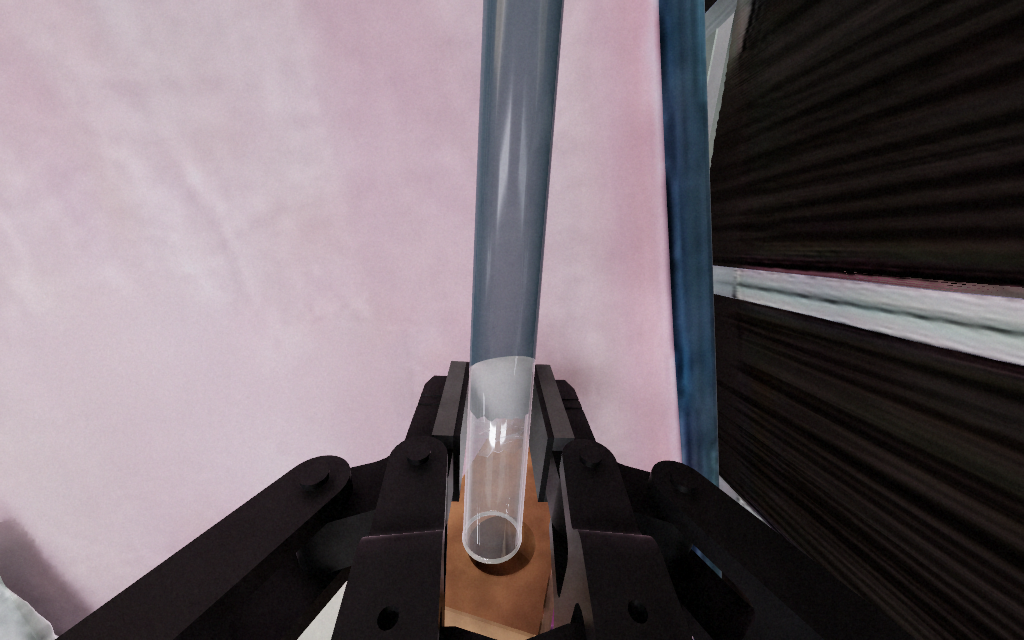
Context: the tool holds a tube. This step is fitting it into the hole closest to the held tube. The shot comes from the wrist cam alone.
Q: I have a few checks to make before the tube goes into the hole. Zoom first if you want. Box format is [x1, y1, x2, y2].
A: [310, 270, 660, 620]
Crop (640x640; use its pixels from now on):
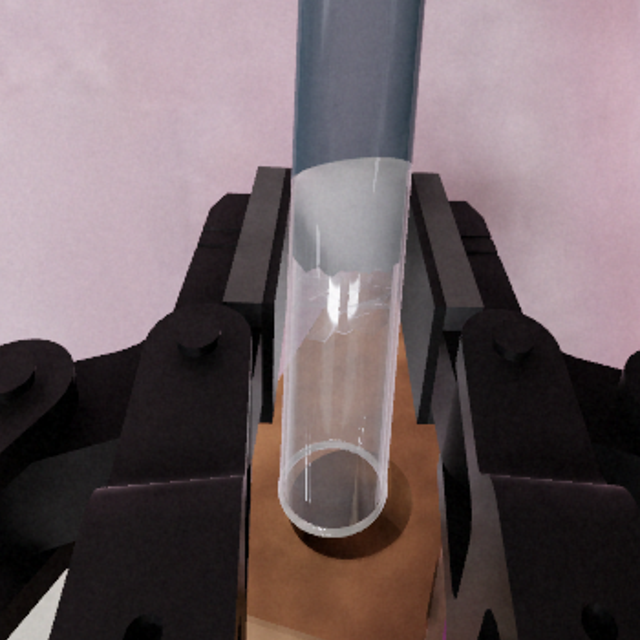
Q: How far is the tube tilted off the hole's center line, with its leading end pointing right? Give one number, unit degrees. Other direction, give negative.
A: -5
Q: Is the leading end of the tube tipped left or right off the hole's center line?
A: left
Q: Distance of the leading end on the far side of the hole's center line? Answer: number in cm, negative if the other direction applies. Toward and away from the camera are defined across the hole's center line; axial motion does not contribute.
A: 0.1
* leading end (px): [332, 488]
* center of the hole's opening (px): [350, 498]
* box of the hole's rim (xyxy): [287, 448, 412, 559]
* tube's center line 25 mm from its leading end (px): [339, 373]
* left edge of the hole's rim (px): [287, 503]
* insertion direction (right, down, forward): [0.02, 0.98, 0.22]
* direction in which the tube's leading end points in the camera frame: [-0.06, 0.98, 0.20]
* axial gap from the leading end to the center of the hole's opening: 0.2 cm
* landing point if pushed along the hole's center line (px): [333, 497]
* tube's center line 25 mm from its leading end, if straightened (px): [328, 374]
